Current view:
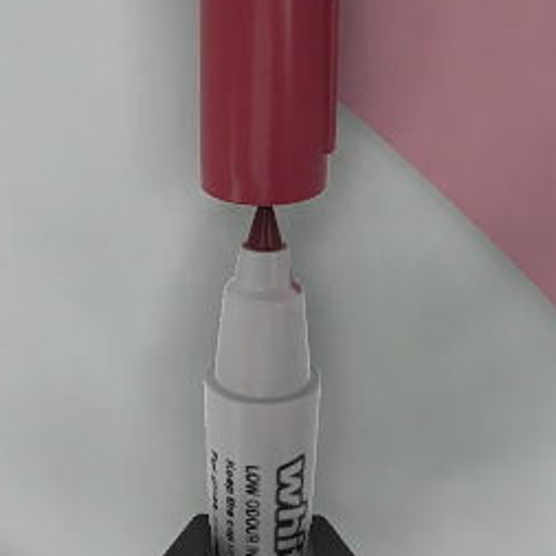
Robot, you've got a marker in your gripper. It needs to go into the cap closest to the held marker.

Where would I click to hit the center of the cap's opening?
(263, 183)
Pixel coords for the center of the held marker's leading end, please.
(265, 198)
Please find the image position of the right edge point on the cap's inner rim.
(320, 184)
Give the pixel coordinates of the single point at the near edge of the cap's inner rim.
(263, 203)
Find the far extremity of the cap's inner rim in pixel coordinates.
(263, 166)
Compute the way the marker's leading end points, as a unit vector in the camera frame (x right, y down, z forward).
[0.01, -0.89, -0.46]
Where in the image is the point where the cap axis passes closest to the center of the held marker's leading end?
(263, 202)
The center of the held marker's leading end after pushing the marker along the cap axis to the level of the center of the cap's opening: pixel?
(265, 179)
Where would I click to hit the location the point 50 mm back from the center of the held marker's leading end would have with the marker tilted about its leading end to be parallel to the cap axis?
(264, 487)
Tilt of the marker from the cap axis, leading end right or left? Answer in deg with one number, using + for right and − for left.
1
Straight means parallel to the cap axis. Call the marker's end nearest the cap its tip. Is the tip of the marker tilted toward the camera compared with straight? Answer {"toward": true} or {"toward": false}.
{"toward": false}
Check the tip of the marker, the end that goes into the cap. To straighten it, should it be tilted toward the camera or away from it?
Toward the camera
